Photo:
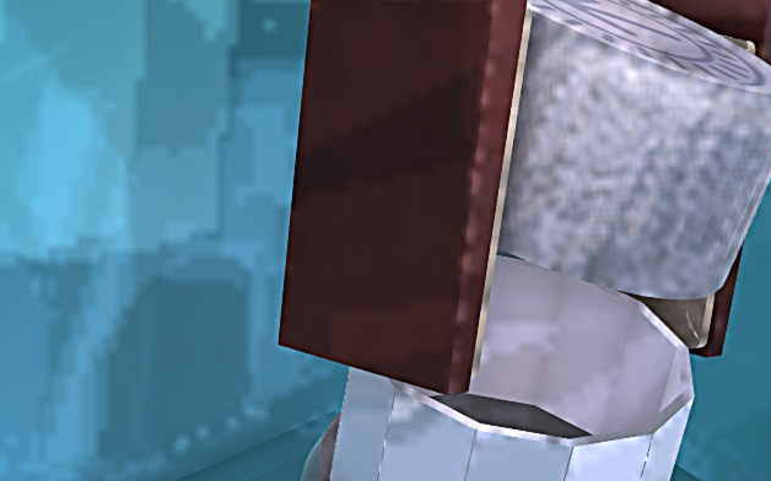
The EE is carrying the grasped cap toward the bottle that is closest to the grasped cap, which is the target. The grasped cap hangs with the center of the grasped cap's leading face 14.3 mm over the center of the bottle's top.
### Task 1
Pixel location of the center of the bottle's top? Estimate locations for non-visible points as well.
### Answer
(526, 341)

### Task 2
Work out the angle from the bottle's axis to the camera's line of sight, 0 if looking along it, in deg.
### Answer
59

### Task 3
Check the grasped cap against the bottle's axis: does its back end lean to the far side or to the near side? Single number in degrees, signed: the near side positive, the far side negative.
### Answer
-12

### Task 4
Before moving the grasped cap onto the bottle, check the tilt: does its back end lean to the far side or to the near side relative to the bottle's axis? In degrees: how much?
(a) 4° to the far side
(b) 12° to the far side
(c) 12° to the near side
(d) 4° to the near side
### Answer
b

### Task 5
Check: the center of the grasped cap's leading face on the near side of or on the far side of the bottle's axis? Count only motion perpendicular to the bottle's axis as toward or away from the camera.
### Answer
Far side

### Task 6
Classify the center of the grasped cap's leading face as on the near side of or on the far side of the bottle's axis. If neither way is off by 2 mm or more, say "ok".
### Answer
Far side

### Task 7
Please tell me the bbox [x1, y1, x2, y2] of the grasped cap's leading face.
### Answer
[350, 119, 722, 300]

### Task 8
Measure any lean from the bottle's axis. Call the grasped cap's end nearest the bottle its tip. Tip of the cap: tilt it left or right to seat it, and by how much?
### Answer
Right by 9°

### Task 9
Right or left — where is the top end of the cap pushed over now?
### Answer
It is pushed over to the right.

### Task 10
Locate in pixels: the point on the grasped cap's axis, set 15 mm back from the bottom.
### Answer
(587, 88)

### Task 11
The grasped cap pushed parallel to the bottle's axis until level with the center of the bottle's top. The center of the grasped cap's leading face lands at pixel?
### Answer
(514, 308)

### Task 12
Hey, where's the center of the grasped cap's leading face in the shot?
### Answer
(538, 205)
